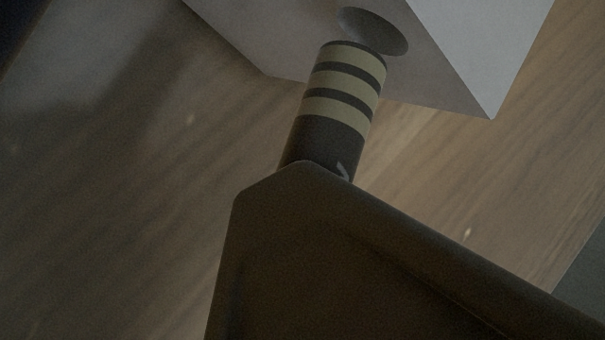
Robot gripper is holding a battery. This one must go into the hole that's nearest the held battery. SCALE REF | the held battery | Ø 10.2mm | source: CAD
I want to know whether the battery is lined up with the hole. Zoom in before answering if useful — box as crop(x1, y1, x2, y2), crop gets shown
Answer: crop(210, 0, 440, 230)
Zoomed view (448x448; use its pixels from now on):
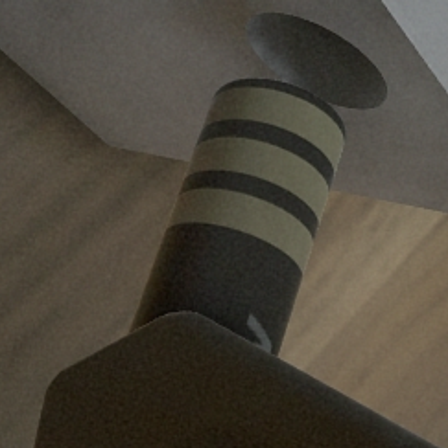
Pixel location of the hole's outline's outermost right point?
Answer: [384, 102]
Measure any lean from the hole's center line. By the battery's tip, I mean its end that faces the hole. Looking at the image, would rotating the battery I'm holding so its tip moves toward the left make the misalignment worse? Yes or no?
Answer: Yes
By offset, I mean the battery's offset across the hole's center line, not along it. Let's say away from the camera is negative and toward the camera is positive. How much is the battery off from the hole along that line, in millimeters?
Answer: -2.3 mm
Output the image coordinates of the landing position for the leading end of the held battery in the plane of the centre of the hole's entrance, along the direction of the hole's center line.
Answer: [302, 70]
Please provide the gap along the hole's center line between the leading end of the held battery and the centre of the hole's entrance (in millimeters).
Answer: 3.0
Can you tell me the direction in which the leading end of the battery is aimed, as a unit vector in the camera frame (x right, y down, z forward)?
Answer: [0.31, -0.90, 0.30]
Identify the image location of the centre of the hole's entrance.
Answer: [315, 62]
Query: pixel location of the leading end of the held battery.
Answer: [283, 104]
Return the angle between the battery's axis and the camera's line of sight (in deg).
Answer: 60
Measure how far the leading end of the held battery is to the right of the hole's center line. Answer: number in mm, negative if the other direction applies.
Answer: -0.5
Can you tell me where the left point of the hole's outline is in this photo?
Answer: [246, 23]
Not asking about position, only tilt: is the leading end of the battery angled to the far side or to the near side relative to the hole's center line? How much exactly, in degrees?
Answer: 9 degrees to the far side
